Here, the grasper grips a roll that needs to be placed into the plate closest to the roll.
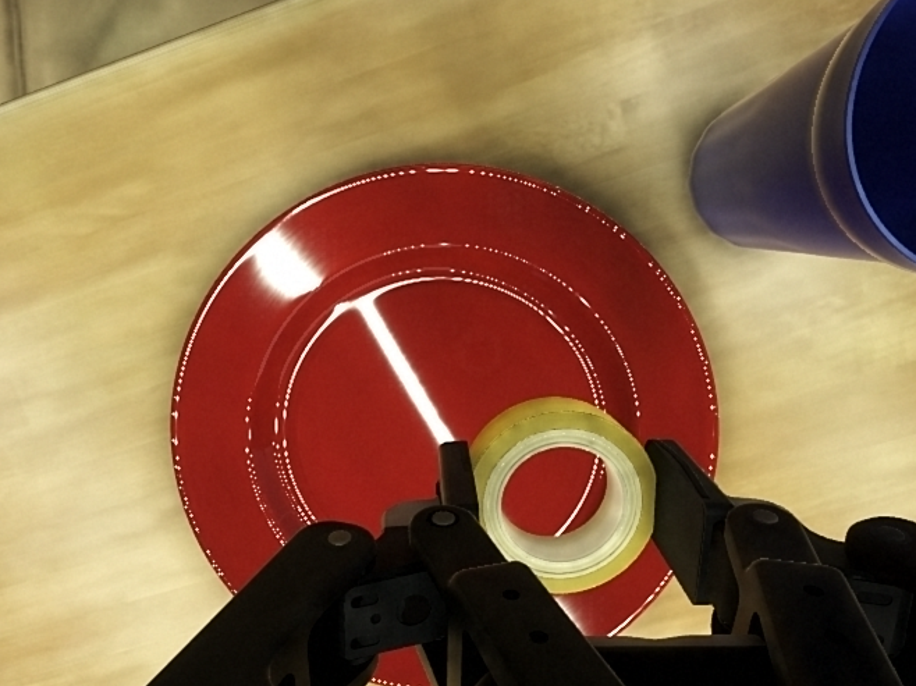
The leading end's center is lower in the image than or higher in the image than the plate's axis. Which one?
higher
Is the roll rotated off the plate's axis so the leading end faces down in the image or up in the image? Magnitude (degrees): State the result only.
up, 1°
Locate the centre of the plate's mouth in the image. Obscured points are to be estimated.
x=439, y=445
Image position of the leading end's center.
x=550, y=483
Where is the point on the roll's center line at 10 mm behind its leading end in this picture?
x=558, y=498
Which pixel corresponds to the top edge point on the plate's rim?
x=440, y=230
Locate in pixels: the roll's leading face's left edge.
x=460, y=483
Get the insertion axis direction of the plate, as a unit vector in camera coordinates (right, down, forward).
[0.05, -0.19, 0.98]
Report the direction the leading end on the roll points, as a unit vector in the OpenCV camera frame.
[0.00, -0.21, 0.98]
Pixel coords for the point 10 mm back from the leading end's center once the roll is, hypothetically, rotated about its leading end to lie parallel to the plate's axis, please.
x=556, y=497
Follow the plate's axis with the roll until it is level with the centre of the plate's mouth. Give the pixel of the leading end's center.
x=505, y=376
